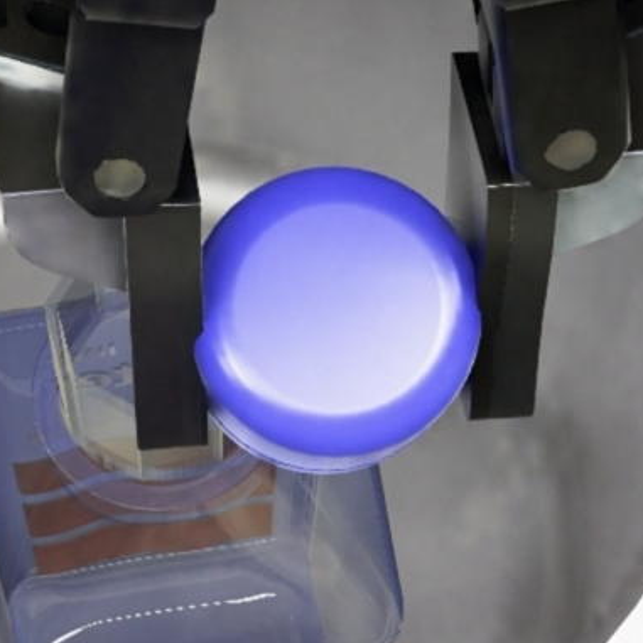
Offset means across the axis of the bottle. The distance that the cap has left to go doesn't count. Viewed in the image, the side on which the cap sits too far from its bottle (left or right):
Right

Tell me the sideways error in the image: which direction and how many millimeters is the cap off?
Right, 19 mm

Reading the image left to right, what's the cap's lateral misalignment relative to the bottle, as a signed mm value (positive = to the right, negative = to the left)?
+19 mm

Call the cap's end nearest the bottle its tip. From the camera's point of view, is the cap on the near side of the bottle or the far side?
The near side.

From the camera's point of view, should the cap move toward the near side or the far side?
Toward the far side.

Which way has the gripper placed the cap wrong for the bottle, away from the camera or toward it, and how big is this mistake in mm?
Toward the camera, 5 mm.

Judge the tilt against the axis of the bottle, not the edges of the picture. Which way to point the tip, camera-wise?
Toward the camera.

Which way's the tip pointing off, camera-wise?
Away from the camera.

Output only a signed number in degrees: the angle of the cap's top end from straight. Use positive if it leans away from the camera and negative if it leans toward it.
-17
